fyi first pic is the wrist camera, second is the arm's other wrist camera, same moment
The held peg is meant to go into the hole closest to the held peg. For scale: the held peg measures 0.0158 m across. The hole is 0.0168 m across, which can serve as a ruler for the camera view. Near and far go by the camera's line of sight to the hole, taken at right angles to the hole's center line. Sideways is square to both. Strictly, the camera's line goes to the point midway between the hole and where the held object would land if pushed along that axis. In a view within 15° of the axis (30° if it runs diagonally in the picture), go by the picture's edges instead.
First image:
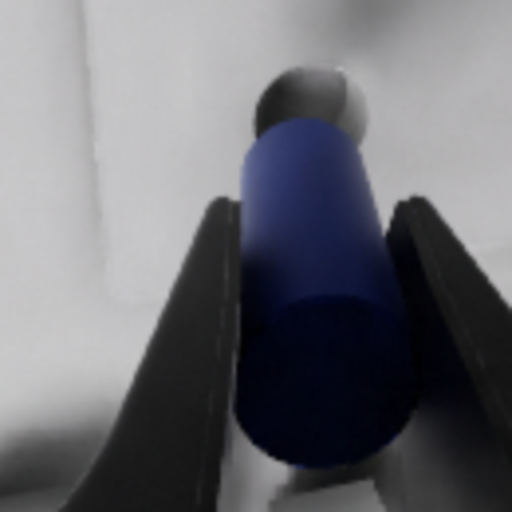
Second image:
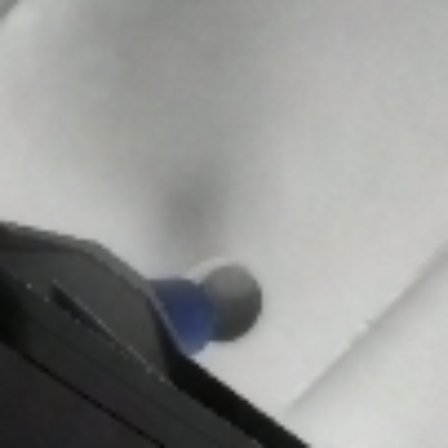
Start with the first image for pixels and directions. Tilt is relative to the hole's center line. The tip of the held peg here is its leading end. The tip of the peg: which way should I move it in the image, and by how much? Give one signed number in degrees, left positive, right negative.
7°
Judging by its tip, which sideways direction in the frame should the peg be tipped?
Left
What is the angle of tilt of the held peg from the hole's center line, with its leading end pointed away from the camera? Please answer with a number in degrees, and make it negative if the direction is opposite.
6
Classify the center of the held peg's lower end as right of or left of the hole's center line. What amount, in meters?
left, 0.0050 m
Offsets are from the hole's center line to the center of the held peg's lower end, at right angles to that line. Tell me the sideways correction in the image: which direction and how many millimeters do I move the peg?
Right, 5.0 mm
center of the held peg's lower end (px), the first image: [303, 176]
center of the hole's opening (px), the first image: [312, 120]
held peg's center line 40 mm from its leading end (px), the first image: [321, 331]
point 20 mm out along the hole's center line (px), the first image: [345, 168]
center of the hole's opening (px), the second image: [219, 300]
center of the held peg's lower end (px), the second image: [176, 318]
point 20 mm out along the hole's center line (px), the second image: [194, 296]
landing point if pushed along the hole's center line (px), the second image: [202, 320]
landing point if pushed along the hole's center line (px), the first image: [276, 127]
